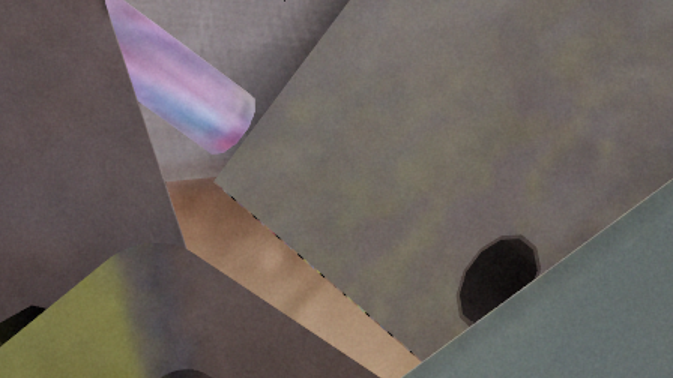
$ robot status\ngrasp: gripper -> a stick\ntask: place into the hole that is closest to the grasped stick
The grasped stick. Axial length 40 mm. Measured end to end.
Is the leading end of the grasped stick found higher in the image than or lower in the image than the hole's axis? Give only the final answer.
lower
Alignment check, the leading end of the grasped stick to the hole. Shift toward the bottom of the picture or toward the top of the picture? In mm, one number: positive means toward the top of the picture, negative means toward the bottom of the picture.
2.6
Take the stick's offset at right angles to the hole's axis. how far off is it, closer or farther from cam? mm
farther, 4.2 mm
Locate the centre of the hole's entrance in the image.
(497, 282)
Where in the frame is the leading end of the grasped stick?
(230, 123)
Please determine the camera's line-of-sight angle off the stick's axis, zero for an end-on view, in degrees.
56 degrees
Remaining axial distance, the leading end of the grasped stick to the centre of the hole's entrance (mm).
29.0 mm
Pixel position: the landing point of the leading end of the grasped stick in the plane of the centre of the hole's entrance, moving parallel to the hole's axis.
(453, 286)
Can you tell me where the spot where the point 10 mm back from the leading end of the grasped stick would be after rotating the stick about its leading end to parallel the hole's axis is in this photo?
(147, 63)
